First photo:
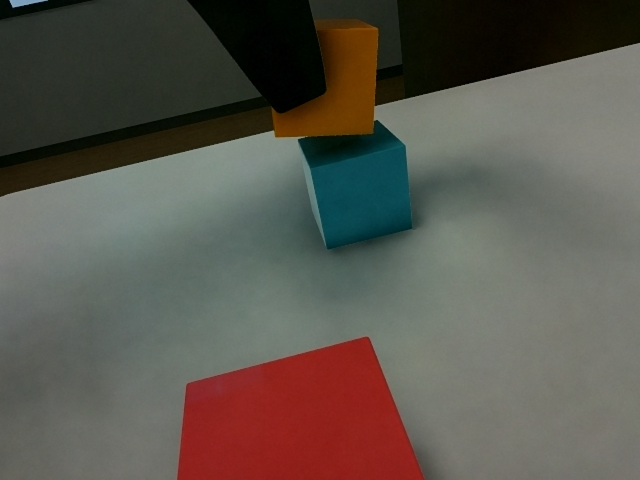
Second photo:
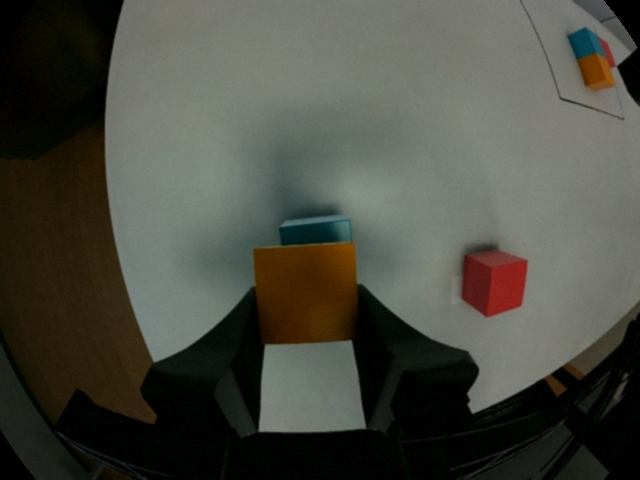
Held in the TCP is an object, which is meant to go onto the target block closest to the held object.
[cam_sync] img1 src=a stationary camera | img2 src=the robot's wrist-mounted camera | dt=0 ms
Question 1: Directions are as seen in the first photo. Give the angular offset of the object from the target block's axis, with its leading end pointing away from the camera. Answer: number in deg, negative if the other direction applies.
-1
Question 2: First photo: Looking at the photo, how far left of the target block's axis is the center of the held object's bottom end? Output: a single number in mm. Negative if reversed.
10.9
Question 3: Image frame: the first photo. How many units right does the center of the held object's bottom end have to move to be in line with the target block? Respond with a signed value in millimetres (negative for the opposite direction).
10.9
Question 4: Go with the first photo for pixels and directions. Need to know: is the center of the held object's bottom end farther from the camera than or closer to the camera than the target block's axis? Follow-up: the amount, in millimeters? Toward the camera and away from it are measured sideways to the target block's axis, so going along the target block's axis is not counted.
5.3 mm farther
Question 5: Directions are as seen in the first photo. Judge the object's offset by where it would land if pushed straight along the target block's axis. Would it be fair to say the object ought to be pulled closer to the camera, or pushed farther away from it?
pulled
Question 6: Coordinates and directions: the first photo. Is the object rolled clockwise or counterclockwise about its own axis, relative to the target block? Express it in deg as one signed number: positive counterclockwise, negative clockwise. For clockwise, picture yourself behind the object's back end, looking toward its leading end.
-3
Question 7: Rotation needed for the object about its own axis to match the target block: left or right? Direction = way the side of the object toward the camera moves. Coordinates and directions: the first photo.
right
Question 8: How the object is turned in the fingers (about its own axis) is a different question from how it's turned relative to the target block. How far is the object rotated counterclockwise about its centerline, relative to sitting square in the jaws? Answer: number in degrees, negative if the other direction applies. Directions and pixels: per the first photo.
3
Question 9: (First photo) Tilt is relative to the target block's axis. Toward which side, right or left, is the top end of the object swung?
right
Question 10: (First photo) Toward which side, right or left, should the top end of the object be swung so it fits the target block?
left
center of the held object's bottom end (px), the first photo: (318, 122)
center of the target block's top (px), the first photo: (347, 141)
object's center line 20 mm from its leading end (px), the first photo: (318, 75)
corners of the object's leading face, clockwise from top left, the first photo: (271, 112), (355, 109), (373, 134), (274, 138)
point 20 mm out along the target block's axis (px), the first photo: (339, 95)
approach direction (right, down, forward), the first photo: [0.18, 0.84, 0.51]
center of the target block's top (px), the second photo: (318, 258)
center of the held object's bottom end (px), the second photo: (308, 281)
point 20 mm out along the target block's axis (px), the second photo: (319, 267)
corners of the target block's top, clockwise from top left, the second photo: (278, 226), (350, 218), (356, 287), (287, 294)
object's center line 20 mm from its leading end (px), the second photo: (307, 287)
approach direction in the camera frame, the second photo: [-0.04, -0.17, 0.98]
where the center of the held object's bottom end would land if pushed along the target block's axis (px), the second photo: (308, 276)
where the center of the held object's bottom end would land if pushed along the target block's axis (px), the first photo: (322, 141)
